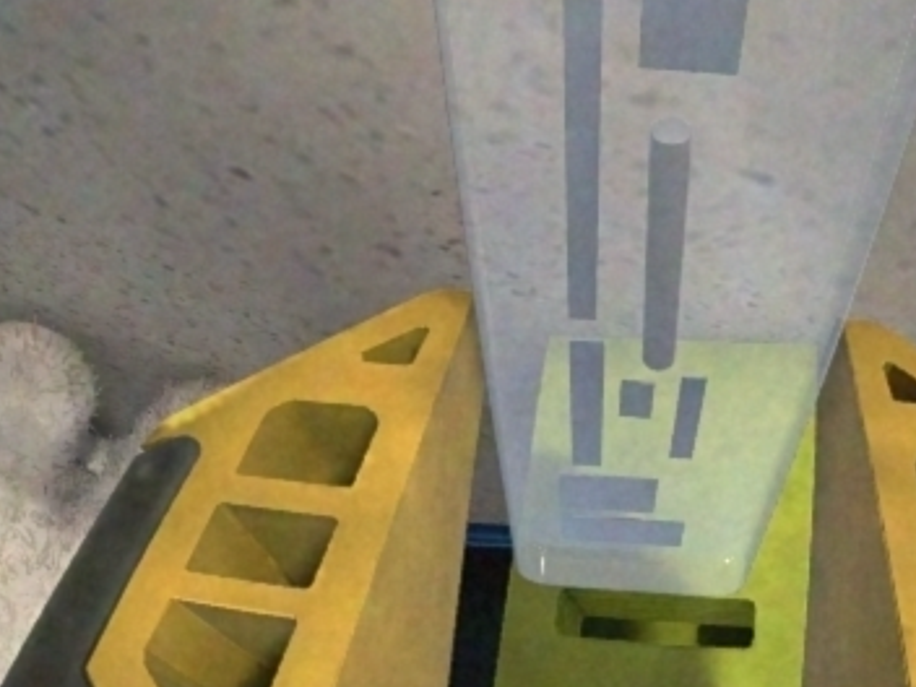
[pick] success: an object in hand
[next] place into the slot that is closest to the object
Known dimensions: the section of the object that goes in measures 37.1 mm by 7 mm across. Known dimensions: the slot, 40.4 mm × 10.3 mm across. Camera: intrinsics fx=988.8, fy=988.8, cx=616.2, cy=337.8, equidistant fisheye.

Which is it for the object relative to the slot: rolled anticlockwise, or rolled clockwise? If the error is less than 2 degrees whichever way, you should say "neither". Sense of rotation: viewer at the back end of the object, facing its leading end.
anticlockwise
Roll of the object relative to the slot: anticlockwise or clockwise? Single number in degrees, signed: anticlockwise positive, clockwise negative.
3
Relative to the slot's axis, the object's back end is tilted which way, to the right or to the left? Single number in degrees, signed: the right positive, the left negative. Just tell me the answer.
9
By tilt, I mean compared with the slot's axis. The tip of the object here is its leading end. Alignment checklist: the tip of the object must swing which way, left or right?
right
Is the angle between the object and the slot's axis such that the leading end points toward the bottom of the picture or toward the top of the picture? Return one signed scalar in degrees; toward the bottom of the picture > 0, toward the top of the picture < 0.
6
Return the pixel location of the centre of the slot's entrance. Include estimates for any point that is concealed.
(654, 618)
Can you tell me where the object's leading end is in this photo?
(631, 574)
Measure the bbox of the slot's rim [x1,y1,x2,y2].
[553, 586, 756, 649]
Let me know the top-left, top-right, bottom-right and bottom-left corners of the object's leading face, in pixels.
(531, 547), (732, 560), (732, 599), (527, 586)
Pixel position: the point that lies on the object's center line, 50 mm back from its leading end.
(645, 425)
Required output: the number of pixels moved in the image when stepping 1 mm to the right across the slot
5.0
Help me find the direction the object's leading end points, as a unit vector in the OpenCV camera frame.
[-0.02, 0.57, 0.82]
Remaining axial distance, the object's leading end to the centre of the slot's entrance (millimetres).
Unclear from nearly end-on: probably 21 to 42 mm. A look from the side would help.
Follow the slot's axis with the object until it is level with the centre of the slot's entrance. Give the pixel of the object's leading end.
(653, 619)
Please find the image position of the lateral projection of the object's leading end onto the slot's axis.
(632, 572)
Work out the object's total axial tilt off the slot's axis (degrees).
11 degrees
